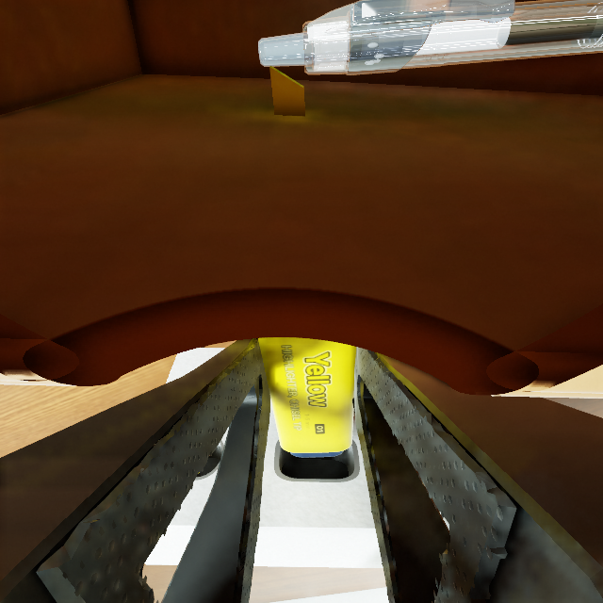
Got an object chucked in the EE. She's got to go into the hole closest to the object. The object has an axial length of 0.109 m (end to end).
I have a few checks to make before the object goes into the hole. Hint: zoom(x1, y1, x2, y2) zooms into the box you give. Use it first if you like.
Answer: zoom(180, 300, 390, 510)
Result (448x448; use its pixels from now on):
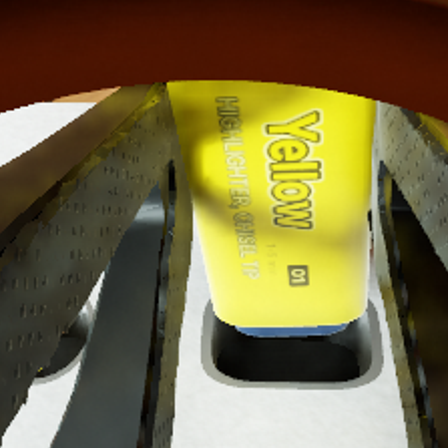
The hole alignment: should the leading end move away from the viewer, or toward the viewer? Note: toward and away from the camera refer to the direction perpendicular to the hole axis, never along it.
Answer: Toward
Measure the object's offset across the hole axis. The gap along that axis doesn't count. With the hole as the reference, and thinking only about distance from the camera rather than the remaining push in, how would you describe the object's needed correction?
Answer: Closer to the camera
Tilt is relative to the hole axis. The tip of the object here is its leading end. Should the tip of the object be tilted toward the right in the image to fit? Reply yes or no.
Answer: no
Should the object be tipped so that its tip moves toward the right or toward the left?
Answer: Its tip should move toward the left.
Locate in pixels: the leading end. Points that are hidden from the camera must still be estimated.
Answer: (291, 311)
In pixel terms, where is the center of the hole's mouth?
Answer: (291, 335)
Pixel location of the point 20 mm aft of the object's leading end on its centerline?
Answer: (285, 240)
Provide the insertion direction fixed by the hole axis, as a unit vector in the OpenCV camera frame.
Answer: [-0.01, 0.78, 0.63]
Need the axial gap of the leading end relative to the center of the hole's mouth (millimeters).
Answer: 2 mm
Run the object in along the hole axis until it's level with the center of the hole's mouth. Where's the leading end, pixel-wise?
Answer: (291, 316)
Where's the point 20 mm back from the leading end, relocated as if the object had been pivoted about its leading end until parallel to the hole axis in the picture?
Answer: (296, 241)
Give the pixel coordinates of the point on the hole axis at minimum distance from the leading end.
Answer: (291, 329)
